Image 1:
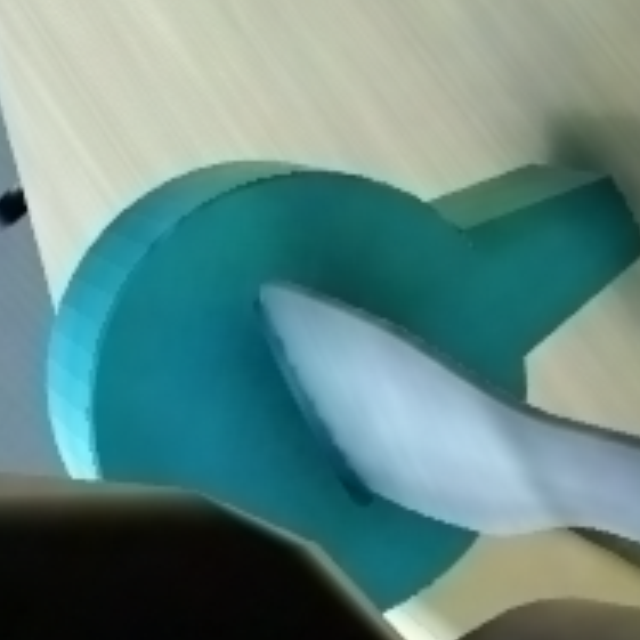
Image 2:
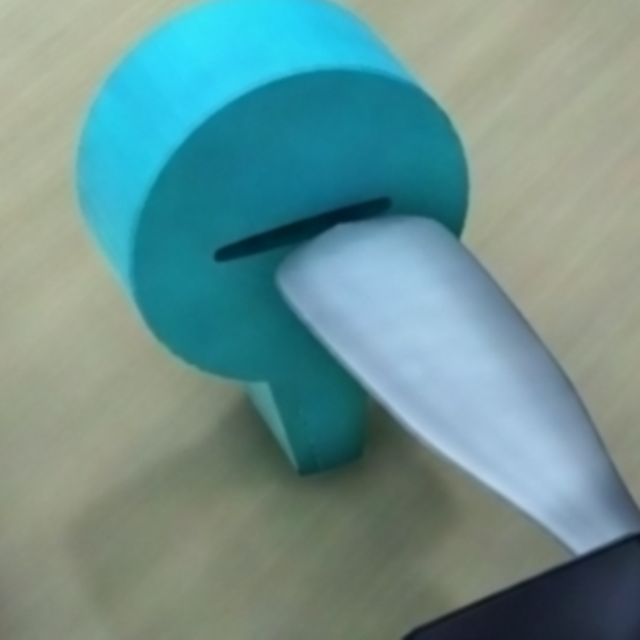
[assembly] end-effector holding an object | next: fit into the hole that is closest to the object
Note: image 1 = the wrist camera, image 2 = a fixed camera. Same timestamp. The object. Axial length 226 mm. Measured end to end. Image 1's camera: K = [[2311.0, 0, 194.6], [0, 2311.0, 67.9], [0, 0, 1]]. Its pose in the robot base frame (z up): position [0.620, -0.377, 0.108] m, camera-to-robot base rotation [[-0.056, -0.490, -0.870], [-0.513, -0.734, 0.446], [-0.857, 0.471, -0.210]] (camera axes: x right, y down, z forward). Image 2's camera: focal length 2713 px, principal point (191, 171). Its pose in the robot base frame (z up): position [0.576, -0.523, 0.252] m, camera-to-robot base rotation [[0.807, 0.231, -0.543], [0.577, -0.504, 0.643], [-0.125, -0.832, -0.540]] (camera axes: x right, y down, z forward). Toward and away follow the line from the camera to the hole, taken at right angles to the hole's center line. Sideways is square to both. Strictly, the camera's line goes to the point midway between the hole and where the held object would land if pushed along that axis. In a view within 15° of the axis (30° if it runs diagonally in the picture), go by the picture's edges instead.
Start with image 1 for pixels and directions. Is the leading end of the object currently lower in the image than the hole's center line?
No
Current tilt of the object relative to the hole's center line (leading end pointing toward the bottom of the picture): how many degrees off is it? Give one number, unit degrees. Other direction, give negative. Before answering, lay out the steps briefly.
Leading end at (301, 377)
50 mm back along its center line: (509, 438)
If it were straight, that would be at (497, 474)
The difference has a component of 37.4 px toward the top of the picture
At about 13.53 px/mm, that's 37.4 / 13.53 = 2.8 mm
Its rear end leans asin(2.8 / 50) = 3° that way, so its leading end points toward the bottom of the picture
Final answer: +3
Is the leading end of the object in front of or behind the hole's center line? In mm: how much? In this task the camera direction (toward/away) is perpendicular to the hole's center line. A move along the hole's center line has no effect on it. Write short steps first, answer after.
Image 1: leading end at (301, 377), hole at (314, 401)
Image 2: leading end at (339, 229), hole at (303, 230)
Let g be the gap along the axis, d the offset away from image 1's camera, and s the offset downward in image 1
s ≈ -1.5 mm
In image 1 it looks -2.2 mm out along the axis: 0.33 g + 0.94 d + 0.01 s = -2.2
In image 2 it looks 2.5 mm out along the axis: 0.62 g + 0.14 d - 0.78 s = 2.5
Solving: g = 2.9 mm, d = -3.3 mm
Final answer: 3.3 mm in front
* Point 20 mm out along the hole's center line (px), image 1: (381, 436)
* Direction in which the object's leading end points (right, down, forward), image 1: [-0.27, 0.04, 0.96]
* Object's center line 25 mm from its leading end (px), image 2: (431, 343)
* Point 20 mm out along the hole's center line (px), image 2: (367, 315)
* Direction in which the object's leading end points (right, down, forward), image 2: [-0.37, -0.50, 0.78]
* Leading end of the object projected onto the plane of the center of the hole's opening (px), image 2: (330, 217)
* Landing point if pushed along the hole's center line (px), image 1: (292, 372)
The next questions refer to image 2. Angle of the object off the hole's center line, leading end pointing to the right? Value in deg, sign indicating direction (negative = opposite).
-1
